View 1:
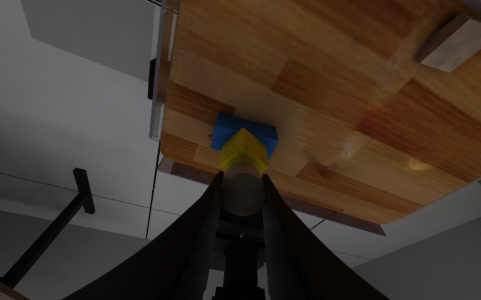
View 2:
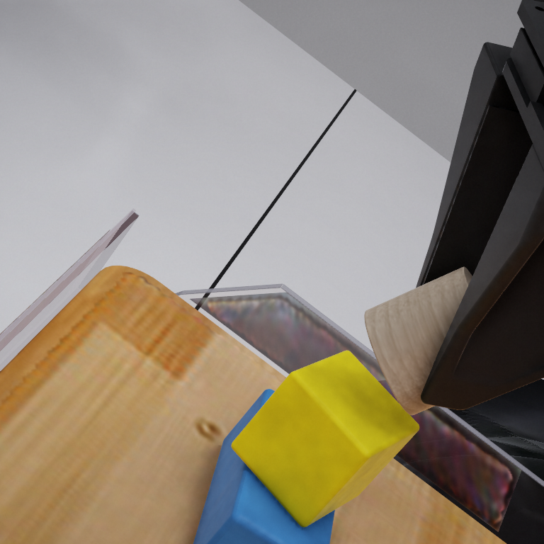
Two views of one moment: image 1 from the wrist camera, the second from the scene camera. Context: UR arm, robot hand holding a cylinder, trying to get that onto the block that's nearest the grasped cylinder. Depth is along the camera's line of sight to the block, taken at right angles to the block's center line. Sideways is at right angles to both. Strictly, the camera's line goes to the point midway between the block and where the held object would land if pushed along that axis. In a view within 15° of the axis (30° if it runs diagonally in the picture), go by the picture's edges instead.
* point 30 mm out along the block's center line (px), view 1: [243, 196]
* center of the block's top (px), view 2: [358, 399]
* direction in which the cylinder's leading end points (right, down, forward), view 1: [0.02, -0.18, 0.98]
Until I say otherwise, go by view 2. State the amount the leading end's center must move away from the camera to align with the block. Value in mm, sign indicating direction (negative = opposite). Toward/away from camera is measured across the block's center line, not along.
-1
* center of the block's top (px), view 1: [243, 167]
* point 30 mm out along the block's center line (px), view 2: [425, 323]
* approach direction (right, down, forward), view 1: [0.03, -0.63, 0.77]
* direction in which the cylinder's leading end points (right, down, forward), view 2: [-0.89, 0.41, 0.22]
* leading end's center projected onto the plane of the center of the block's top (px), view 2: [358, 397]
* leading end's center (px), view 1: [242, 179]
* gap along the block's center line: 14 mm
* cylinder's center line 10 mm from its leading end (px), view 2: [422, 347]
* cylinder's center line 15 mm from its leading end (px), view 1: [242, 186]
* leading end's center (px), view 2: [388, 362]
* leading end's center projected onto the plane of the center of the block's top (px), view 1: [243, 167]
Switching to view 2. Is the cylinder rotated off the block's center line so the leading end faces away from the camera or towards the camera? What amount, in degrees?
16° towards
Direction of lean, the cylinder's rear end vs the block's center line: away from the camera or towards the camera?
away
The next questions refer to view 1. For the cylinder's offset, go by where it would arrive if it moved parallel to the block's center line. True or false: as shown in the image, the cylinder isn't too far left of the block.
False
